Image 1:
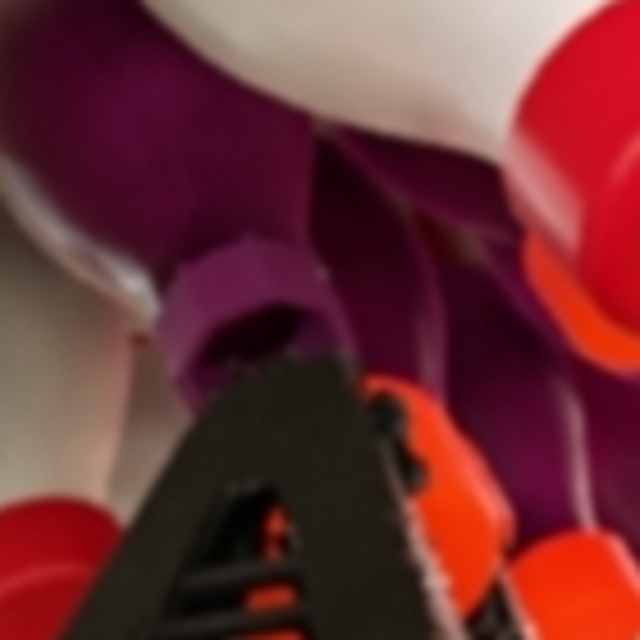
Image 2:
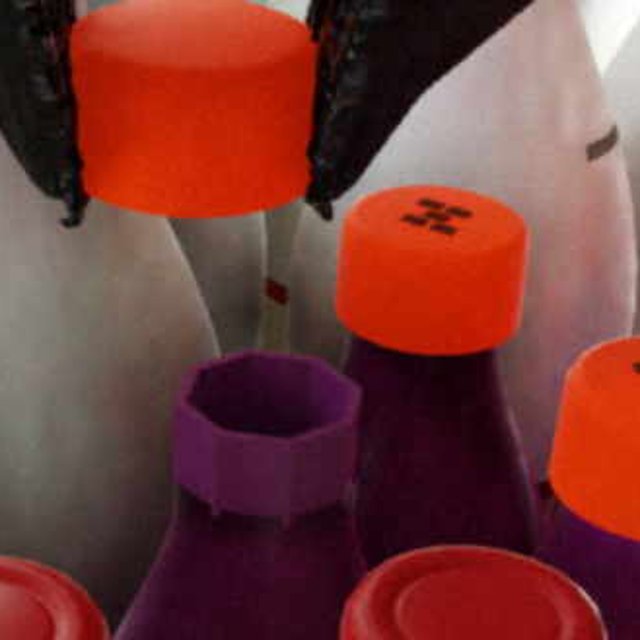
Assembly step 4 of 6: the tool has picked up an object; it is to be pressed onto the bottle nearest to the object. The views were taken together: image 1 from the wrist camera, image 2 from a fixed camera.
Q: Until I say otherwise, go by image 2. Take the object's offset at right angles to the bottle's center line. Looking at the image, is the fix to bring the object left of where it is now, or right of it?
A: The fix is to bring it right.
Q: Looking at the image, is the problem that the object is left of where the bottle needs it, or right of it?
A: It's left of it.
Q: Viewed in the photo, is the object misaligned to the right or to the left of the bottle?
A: Left
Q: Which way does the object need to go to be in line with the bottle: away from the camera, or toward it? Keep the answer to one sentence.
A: It needs to go toward the camera.
